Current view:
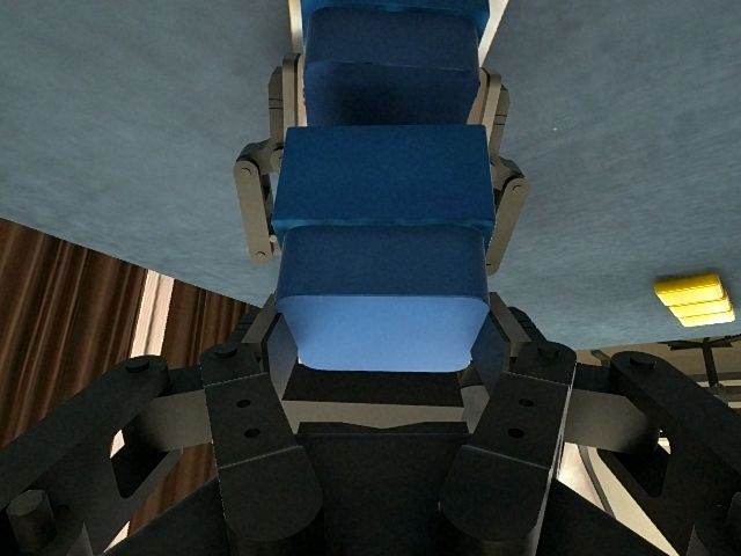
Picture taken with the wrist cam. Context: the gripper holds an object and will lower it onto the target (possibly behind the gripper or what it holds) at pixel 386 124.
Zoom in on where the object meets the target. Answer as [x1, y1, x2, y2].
[200, 0, 610, 410]
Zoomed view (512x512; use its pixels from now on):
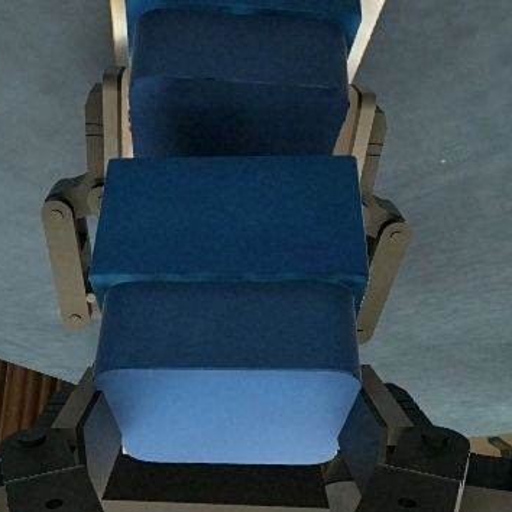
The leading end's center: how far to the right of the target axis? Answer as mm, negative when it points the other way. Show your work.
Leading end at [232, 238], target at [231, 155]
Gap along the axis ≈ 23.0 mm
Pushed straight on, it lands at [233, 174]
Its miss has a component of 2.1 px right
Scale that way ≈ 3.28 px/mm
Offset = 2.1 / 3.28 = 0.6 mm
So: 0.6
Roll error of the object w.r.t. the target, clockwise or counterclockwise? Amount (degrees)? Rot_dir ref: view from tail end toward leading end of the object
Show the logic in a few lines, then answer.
Across its leading end, its midline runs from [126, 239] to [340, 238]
Matched to the target, that would run from [125, 231] to [338, 246]
So it's rolled about 6° counterclockwise
So: Counterclockwise, 6°
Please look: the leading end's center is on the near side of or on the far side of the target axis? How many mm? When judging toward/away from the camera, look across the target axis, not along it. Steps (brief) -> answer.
Leading end at [232, 238], target at [231, 155]
Gap along the axis ≈ 23.0 mm
Pushed straight on, it lands at [233, 174]
Its miss has a component of 18.7 px to the far side
Scale that way ≈ 2.06 px/mm
Offset = 18.7 / 2.06 = 9.1 mm
So: Far side, 9.1 mm
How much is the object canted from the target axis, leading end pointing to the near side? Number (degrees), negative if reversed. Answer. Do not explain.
-9
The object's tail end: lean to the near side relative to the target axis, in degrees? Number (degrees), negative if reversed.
9
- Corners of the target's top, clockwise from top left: [124, 72], [358, 88], [309, 215], [137, 206]
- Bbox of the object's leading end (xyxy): [105, 155, 358, 299]
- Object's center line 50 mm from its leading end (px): [229, 390]
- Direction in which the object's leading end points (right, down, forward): [0.03, -0.87, 0.50]
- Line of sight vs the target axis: 52°
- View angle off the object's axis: 50°
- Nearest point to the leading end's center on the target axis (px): [230, 222]
